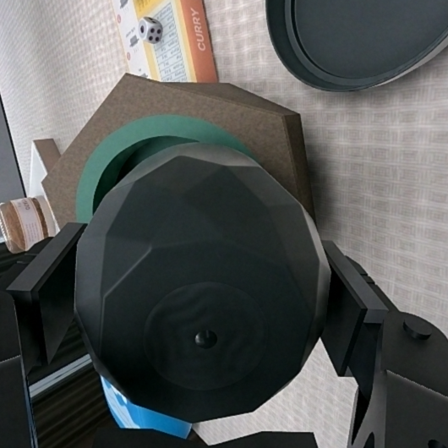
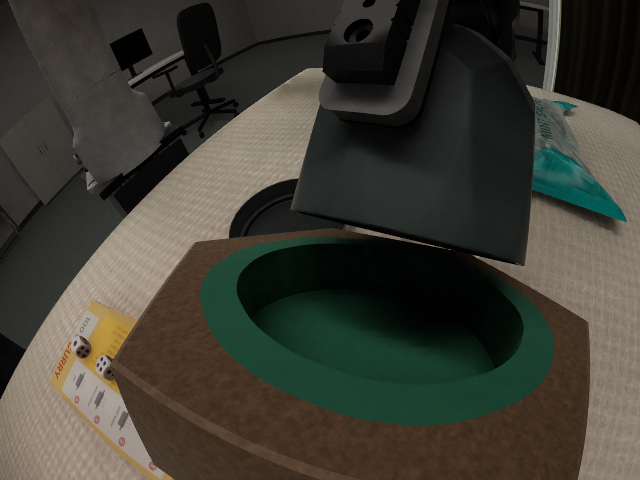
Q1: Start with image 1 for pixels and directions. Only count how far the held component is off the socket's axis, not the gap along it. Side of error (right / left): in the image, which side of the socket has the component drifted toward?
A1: Right
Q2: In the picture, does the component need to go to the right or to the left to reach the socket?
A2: It needs to go to the left.
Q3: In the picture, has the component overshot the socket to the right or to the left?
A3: It has overshot to the right.
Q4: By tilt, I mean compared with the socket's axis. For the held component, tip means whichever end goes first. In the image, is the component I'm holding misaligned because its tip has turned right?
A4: No
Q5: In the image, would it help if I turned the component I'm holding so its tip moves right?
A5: Yes
